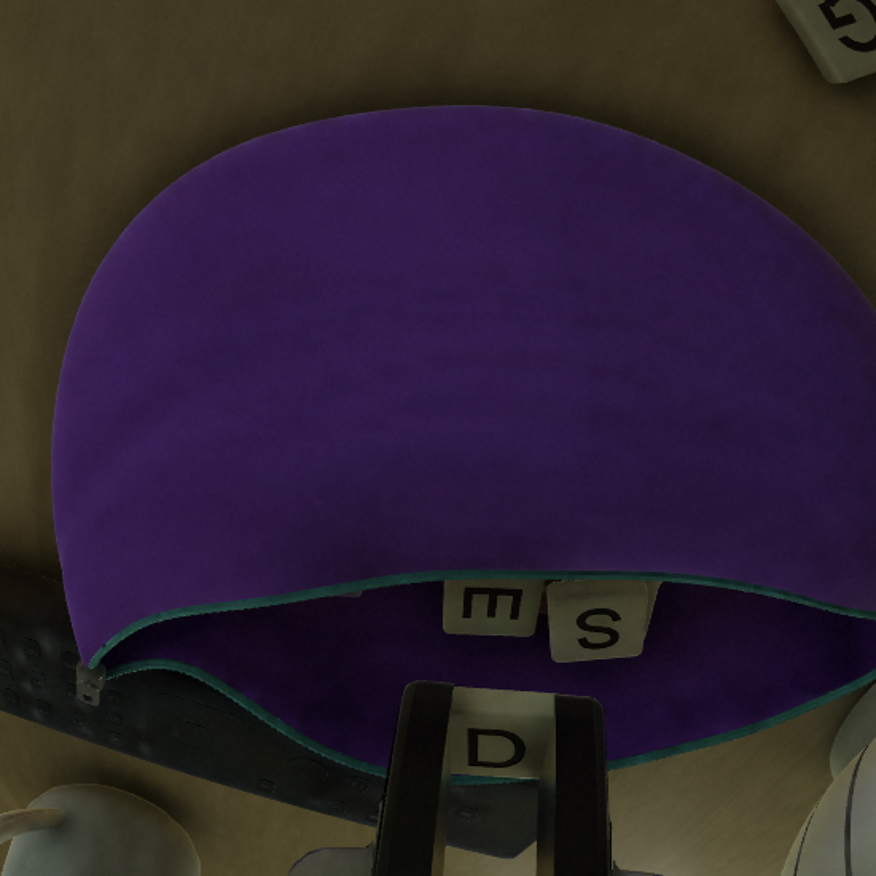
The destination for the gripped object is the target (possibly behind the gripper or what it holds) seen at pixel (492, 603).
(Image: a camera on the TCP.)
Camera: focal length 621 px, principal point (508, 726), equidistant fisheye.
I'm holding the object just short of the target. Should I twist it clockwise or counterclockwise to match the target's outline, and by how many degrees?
Clockwise, 2.3 degrees.
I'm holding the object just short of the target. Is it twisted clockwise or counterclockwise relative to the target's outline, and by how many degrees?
Counterclockwise, 2.3 degrees.
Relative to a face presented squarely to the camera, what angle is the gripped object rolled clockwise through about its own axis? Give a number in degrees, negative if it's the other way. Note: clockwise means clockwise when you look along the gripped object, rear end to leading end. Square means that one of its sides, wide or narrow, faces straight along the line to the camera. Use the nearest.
0.8
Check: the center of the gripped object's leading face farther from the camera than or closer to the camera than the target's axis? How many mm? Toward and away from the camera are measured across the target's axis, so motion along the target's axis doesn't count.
closer, 1.6 mm
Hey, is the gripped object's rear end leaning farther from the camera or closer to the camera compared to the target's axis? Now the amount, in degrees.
farther, 1.7°
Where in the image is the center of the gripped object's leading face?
(498, 723)
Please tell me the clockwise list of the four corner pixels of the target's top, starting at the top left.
(444, 563), (548, 567), (534, 639), (442, 636)
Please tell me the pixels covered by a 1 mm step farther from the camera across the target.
3.8
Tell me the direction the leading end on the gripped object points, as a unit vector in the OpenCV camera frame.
[0.04, -0.82, 0.57]
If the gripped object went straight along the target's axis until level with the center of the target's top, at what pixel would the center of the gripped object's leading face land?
(493, 597)
